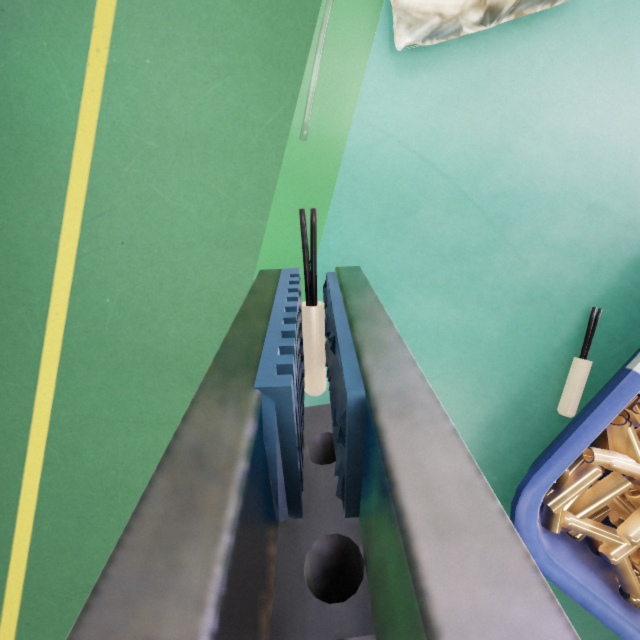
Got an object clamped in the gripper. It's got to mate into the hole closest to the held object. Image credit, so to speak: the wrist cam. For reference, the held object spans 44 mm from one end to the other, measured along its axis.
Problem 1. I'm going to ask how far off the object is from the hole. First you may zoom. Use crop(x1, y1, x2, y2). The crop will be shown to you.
crop(160, 230, 450, 520)
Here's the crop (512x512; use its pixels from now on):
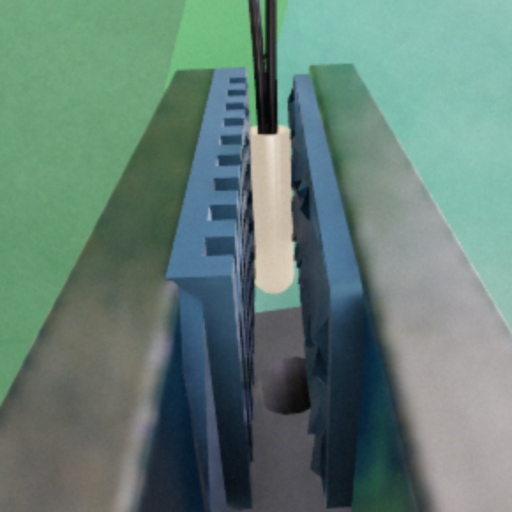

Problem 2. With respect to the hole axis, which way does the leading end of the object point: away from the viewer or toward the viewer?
toward

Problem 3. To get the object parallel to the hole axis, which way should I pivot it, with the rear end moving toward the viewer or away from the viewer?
toward

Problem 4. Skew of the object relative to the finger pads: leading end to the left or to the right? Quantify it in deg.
0 deg

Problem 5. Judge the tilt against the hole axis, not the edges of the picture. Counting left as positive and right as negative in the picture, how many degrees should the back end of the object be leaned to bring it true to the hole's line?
7°

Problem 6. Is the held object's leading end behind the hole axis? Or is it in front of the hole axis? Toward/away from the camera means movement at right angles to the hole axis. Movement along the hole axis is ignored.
in front

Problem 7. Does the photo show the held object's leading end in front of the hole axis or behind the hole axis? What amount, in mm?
in front, 1 mm
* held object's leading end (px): (274, 286)
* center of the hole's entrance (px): (291, 384)
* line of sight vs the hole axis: 46 deg

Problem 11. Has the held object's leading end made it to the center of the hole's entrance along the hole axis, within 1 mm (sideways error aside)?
no
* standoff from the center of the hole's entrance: 19 mm
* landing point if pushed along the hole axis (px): (291, 388)
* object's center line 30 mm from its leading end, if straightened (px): (238, 82)
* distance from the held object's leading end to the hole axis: 1 mm
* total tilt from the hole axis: 8 deg
